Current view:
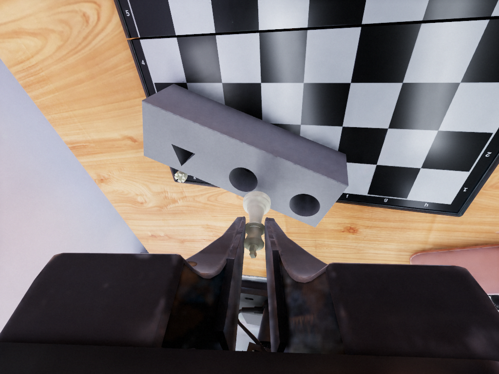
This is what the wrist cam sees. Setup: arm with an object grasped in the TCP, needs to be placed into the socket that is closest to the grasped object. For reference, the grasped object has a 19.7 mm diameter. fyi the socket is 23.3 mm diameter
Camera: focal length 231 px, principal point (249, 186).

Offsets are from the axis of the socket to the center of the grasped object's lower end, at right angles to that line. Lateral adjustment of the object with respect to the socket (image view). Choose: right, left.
Left
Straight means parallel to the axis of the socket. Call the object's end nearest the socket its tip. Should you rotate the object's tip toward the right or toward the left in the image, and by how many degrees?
Toward the right, 10.8°
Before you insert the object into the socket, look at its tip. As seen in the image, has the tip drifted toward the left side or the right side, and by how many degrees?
The left side, 10.8 degrees
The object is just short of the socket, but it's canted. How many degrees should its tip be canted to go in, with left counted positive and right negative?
-10.8°
